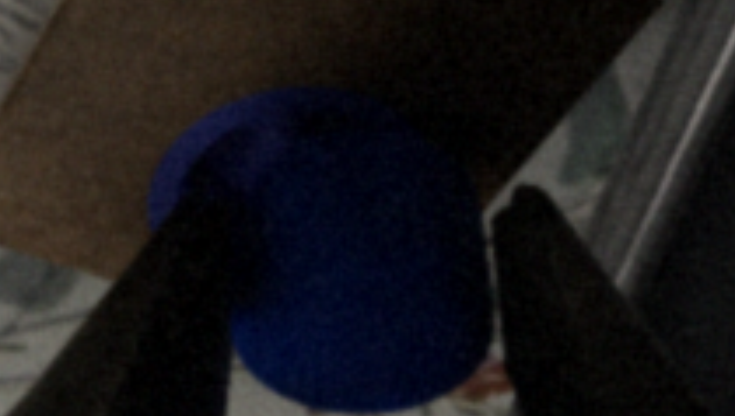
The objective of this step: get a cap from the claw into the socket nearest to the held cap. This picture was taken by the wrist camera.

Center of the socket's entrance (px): (298, 204)
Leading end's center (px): (364, 212)
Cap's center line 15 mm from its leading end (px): (363, 326)
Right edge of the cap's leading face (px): (480, 208)
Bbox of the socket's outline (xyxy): [177, 110, 413, 288]
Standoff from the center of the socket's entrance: 5 mm
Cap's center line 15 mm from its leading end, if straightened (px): (379, 318)
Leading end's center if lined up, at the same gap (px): (299, 235)
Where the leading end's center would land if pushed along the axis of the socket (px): (359, 183)
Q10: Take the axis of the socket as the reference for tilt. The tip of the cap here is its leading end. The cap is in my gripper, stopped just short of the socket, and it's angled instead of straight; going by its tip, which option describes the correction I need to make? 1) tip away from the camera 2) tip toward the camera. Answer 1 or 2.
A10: 1
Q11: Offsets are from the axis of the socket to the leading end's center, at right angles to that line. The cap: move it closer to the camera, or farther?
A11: Farther
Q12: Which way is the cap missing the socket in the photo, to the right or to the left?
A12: It's missing it to the right.
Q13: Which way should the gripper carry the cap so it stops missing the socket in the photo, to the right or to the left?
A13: It should carry it to the left.
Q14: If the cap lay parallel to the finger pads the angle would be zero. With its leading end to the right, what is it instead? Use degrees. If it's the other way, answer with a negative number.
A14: -1
